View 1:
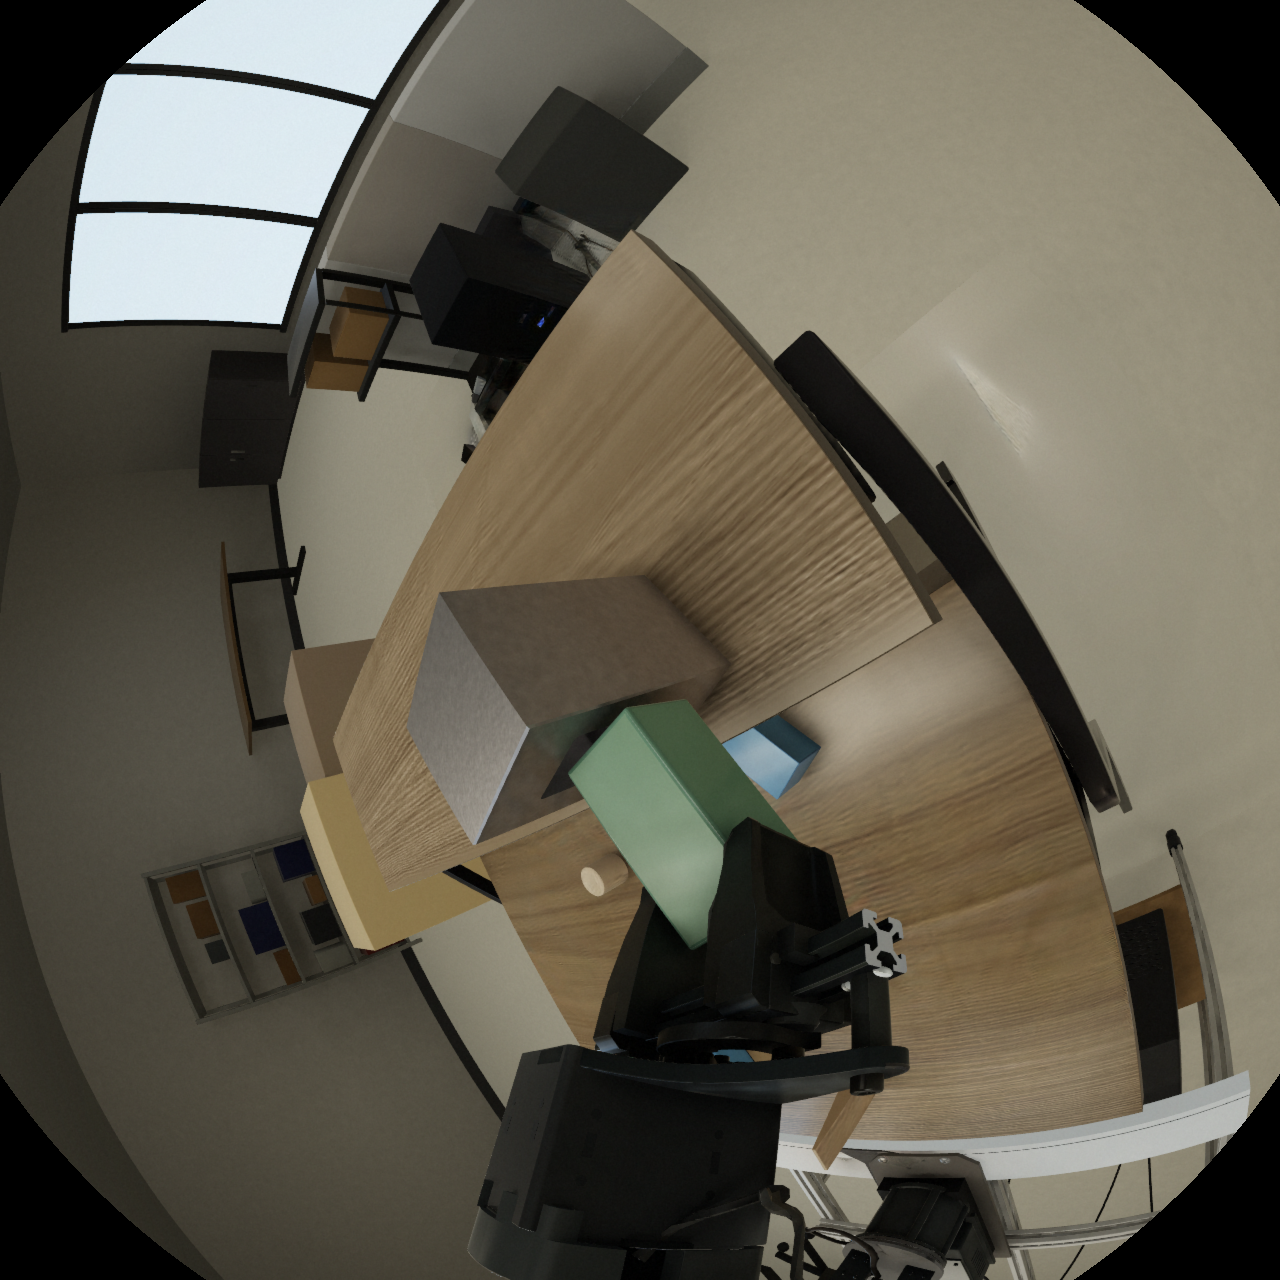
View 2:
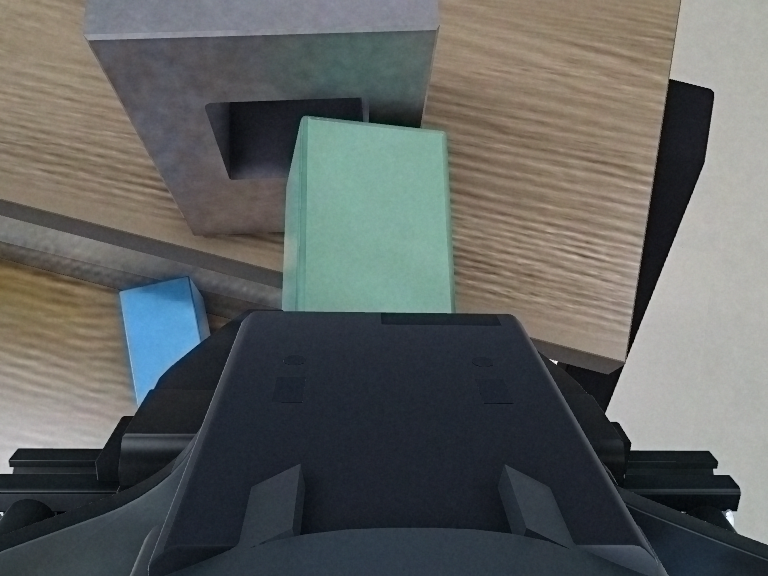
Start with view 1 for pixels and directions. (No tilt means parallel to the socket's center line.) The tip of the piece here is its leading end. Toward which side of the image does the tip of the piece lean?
Right
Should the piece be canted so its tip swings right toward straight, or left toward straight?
Left
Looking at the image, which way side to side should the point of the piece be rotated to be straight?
Left
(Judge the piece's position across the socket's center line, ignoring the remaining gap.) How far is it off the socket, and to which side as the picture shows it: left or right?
10.9 mm to the right
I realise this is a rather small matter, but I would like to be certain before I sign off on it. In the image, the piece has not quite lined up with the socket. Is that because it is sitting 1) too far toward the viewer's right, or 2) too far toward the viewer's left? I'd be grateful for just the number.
1
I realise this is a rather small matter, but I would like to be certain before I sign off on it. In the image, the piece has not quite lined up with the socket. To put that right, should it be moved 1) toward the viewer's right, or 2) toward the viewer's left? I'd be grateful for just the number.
2
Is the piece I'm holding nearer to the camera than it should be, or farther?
It's nearer than it should be.
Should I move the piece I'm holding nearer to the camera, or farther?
I should move it farther.
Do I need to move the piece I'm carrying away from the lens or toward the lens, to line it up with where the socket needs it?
I need to move it away from the lens.
